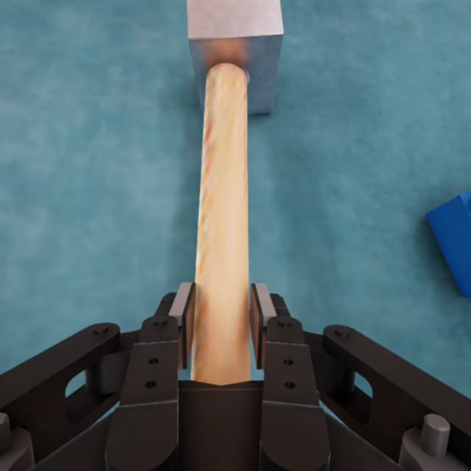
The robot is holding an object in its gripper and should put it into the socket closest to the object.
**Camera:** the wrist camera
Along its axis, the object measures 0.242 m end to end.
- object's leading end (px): (226, 79)
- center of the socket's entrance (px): (228, 79)
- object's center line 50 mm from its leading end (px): (225, 140)
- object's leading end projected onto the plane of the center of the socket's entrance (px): (226, 73)
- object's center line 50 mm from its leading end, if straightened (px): (231, 148)

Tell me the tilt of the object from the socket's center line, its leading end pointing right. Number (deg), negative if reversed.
3.6

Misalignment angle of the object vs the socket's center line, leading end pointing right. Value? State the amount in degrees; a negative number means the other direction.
3.6

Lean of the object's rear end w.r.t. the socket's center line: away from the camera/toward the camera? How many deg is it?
toward, 9.1 deg

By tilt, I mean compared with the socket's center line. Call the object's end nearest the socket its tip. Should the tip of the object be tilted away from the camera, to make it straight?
No

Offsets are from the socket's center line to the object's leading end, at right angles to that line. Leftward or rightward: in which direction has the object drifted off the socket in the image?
Leftward

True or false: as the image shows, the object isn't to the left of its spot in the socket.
False

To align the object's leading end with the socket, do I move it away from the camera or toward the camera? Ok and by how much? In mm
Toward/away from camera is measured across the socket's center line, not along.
away, 5.8 mm

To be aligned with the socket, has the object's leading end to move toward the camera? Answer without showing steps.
no
